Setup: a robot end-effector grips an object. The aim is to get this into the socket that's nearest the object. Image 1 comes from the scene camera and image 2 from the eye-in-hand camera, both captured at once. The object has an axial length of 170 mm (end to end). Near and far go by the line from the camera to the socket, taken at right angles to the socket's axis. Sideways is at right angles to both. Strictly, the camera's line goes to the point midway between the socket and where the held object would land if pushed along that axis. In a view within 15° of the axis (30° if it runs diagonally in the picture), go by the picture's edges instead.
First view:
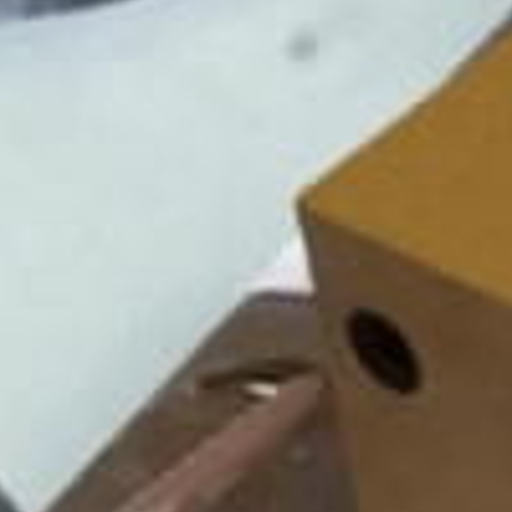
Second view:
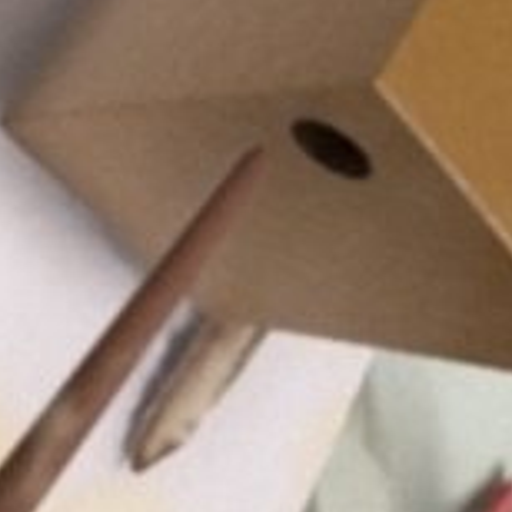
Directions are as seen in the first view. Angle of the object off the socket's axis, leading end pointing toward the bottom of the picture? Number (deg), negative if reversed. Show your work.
Leading end at [319, 381]
10 mm back along its center line: [234, 451]
If it were straight, that would be at [234, 446]
The difference has a component of 3.7 px toward the bottom of the picture
At about 12.25 px/mm, that's 3.7 / 12.25 = 0.3 mm
Its tail end leans asin(0.3 / 10) = 2° that way, so its leading end points toward the top of the picture
So: -2
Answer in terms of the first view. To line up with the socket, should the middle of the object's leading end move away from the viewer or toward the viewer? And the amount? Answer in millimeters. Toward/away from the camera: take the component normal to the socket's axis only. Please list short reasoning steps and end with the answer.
The first view: leading end at [319, 381], socket at [383, 351]
The second view: leading end at [263, 149], socket at [331, 149]
Let g be the gap along the axis, d the offset away from the first view's camera, and s the offset downward in the first view
s ≈ -1.3 mm
In the first view it looks 5.6 mm out along the axis: 0.87 g + 0.49 d = 5.6
In the second view it looks -5.0 mm across the axis (right is positive): -0.98 d + 0.21 s = -5.0
Solving: g = 3.7 mm, d = 4.8 mm
So: Toward, 4.8 mm
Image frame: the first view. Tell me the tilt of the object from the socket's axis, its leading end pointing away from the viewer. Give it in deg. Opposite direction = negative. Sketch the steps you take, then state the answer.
If it were straight, the object would be seen about 61° from end-on
It's seen about 64° from end-on
Its tail end leans 64 - 61 = 3° away from the viewer, so its leading end points toward the viewer
So: -3
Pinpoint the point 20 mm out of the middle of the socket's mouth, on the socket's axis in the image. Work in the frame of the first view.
[212, 482]
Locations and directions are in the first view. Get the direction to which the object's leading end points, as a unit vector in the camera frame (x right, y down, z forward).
[0.68, -0.57, 0.47]
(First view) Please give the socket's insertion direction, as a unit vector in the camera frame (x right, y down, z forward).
[0.68, -0.53, 0.51]
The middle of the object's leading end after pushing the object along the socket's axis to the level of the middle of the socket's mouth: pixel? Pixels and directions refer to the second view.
[284, 118]
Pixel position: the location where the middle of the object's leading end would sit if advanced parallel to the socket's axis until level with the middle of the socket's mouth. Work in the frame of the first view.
[350, 357]
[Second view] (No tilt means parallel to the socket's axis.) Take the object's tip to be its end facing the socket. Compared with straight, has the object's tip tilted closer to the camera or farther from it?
Closer to the camera.
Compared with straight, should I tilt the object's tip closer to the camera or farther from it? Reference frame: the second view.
Farther from the camera.
